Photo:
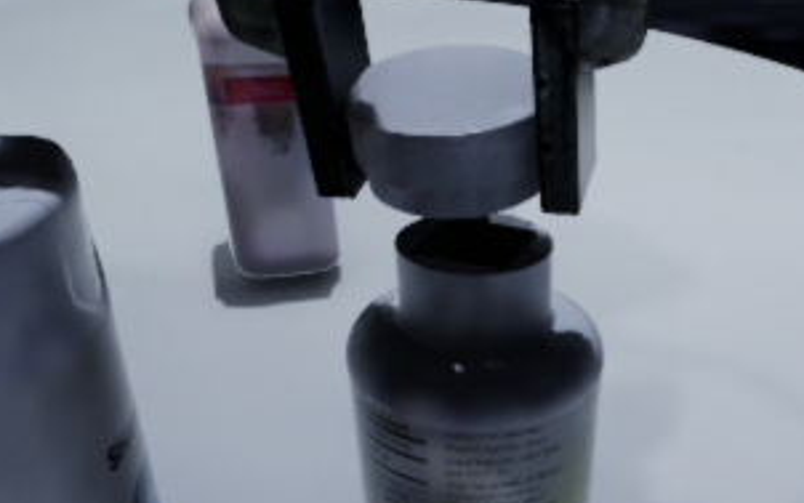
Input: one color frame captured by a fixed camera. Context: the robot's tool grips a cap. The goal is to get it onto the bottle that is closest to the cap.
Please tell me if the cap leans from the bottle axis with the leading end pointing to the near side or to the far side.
far side
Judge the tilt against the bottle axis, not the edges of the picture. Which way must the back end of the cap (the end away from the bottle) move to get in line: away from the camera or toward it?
Away from the camera
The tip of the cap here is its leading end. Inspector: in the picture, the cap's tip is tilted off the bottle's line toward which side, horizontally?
Right
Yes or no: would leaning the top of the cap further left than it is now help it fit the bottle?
no
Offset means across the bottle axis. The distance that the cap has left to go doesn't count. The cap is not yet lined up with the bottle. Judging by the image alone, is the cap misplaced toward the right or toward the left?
Toward the left
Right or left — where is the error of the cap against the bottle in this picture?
Left
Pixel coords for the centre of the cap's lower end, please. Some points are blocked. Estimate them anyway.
(461, 170)
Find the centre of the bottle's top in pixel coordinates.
(474, 241)
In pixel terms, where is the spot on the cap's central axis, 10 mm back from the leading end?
(455, 120)
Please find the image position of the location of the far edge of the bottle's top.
(473, 210)
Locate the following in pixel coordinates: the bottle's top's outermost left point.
(394, 240)
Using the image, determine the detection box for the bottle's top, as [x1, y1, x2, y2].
[394, 211, 553, 275]
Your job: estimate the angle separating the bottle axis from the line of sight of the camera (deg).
67
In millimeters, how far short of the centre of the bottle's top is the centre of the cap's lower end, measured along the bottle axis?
13.8 mm
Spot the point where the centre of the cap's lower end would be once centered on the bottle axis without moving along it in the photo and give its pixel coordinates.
(473, 174)
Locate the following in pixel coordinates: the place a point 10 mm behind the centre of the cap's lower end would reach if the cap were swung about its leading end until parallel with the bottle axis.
(460, 117)
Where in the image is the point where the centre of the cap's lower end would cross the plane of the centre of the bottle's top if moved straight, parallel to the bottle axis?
(463, 237)
